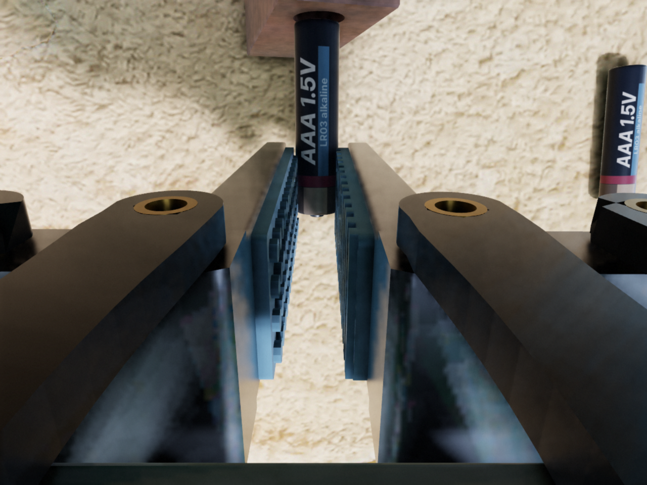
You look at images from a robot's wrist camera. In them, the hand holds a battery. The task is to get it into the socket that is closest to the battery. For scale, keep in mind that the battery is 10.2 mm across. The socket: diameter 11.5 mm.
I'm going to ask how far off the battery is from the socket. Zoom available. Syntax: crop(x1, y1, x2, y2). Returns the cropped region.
crop(220, 0, 470, 250)
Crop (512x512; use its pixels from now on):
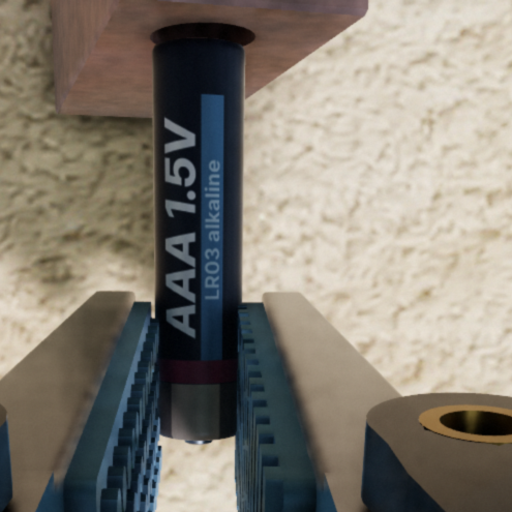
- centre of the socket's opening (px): [202, 37]
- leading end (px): [198, 44]
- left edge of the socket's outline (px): [149, 38]
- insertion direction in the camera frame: [-0.01, -0.98, -0.20]
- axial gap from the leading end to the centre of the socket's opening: 0.8 mm
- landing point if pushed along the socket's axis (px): [198, 37]
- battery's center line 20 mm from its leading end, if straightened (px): [200, 233]
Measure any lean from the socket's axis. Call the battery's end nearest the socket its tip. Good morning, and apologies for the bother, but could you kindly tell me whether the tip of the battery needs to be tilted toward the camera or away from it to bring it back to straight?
Away
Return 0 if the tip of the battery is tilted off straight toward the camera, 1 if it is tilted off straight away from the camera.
0
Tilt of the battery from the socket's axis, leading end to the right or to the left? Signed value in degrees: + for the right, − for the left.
+0.8
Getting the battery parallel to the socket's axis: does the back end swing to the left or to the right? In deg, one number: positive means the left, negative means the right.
-0.8
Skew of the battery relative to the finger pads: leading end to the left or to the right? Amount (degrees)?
0.0°
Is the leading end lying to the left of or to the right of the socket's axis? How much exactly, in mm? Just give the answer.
0.5 mm left
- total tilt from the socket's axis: 3.3°
